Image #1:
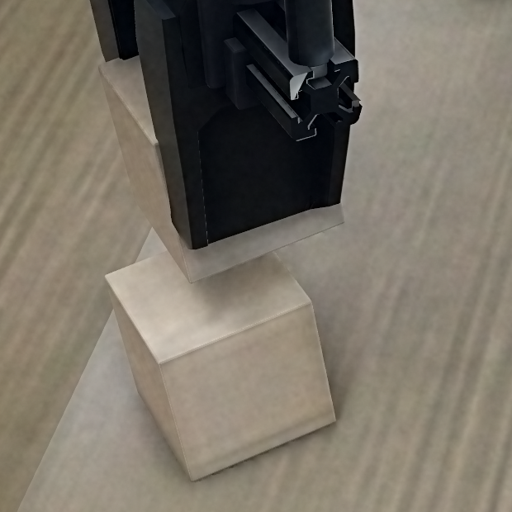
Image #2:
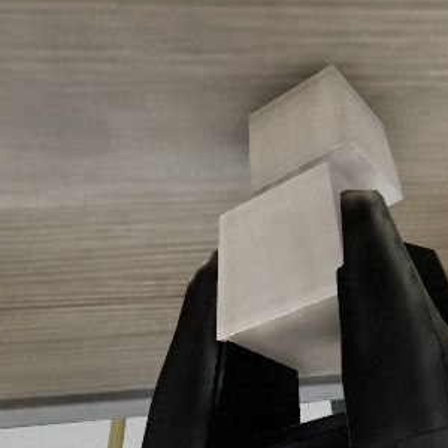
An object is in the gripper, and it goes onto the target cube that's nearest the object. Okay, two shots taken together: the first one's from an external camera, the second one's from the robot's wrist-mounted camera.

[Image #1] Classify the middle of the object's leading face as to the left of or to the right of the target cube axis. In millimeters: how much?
Right, 8.5 mm
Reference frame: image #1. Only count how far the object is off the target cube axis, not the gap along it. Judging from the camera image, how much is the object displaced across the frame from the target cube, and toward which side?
8.5 mm toward the right
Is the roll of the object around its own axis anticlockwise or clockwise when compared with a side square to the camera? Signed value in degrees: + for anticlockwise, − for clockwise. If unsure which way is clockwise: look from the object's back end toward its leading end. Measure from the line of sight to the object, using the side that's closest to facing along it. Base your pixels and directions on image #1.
14
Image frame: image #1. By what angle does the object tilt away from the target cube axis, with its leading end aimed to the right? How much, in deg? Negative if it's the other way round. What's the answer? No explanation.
0
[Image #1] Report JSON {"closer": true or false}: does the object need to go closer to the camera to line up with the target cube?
{"closer": true}
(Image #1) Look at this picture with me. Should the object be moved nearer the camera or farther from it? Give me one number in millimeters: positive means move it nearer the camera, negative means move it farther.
+3.9 mm
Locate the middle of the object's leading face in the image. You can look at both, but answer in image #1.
(238, 212)
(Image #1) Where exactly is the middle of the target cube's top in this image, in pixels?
(205, 287)
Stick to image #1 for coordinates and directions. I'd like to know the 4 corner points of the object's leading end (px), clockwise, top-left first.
(134, 201), (282, 144), (346, 223), (190, 285)
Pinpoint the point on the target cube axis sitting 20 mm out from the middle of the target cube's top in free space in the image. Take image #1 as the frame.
(182, 194)
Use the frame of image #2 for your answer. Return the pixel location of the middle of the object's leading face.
(307, 218)
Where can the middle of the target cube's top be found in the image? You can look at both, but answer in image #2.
(329, 196)
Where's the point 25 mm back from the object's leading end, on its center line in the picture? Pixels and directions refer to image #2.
(320, 323)
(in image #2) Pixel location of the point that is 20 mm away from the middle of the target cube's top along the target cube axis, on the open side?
(341, 265)
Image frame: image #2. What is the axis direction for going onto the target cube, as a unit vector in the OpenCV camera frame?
[-0.09, -0.74, 0.67]
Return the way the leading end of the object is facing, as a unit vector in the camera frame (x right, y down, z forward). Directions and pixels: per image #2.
[-0.08, -0.75, 0.66]
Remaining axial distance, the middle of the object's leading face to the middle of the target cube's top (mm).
11.1 mm
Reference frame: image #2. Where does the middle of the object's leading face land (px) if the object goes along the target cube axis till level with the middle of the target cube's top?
(303, 181)
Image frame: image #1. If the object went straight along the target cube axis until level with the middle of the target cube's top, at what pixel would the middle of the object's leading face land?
(249, 262)
